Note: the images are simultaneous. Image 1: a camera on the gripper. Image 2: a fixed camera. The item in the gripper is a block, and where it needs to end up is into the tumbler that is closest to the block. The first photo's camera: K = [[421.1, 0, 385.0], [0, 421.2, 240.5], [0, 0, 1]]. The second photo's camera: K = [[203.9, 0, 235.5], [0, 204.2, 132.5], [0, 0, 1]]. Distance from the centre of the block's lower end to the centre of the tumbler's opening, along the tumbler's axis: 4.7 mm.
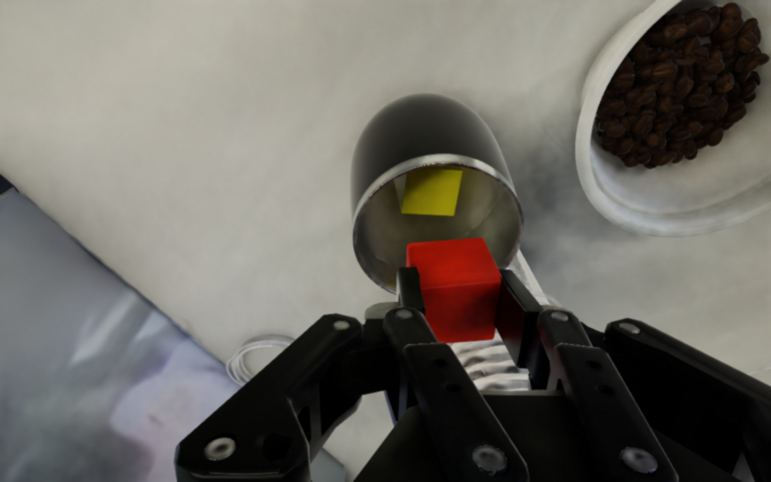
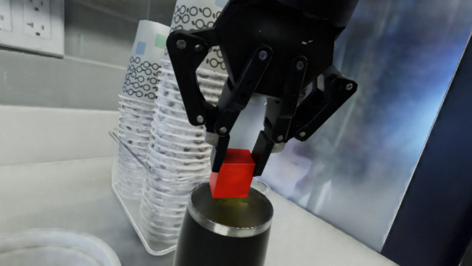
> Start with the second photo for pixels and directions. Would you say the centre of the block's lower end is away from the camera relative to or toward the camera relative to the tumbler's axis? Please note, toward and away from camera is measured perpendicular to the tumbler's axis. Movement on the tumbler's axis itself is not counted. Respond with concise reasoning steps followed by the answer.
The second photo: leading end at (227, 189), tumbler at (231, 200)
The first photo: leading end at (442, 265), tumbler at (437, 239)
Let g be the gap along the axis, d the offset away from the second photo's camera, and s the offset to the right in the second photo
s ≈ -6.3 mm
In the second photo it looks 8.9 mm out along the axis: 0.86 g + 0.51 d + 0.01 s = 8.9
In the first photo it looks -0.3 mm across the axis (right is positive): -0.56 d - 0.83 s = -0.3
Solving: g = 4.6 mm, d = 9.9 mm
So: Away
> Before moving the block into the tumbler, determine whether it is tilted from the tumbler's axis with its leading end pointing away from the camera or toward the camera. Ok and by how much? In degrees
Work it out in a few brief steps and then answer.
If it were straight, the block would be seen about 62° from end-on
It's seen about 59° from end-on
Its tail end leans 62 - 59 = 3° toward the camera, so its leading end points away from the camera
So: Away, 3 degrees
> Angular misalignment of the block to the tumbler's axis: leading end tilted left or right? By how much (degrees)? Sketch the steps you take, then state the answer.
Leading end at (227, 189)
30 mm back along its center line: (233, 161)
If it were straight, that would be at (233, 160)
The difference has a component of 0.7 px right
At about 1.06 px/mm, that's 0.7 / 1.06 = 0.7 mm
Its tail end leans asin(0.7 / 30) = 1° that way, so its leading end points left
So: Left, 1 degree
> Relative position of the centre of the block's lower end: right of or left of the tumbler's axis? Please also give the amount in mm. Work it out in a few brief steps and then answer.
Leading end at (227, 189), tumbler at (231, 200)
Gap along the axis ≈ 4.7 mm
Pushed straight in, it lands at (226, 193)
Its miss has a component of 6.6 px left
Scale that way ≈ 1.04 px/mm
Offset = 6.6 / 1.04 = 6.3 mm
So: Left, 6.3 mm
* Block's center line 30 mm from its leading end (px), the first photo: (451, 307)
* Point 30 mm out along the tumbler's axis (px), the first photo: (446, 282)
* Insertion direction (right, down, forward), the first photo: [-0.02, -0.58, 0.82]
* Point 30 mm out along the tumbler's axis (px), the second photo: (238, 170)
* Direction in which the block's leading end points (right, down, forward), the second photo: [-0.21, 0.94, 0.26]
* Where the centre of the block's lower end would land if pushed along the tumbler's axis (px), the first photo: (441, 259)
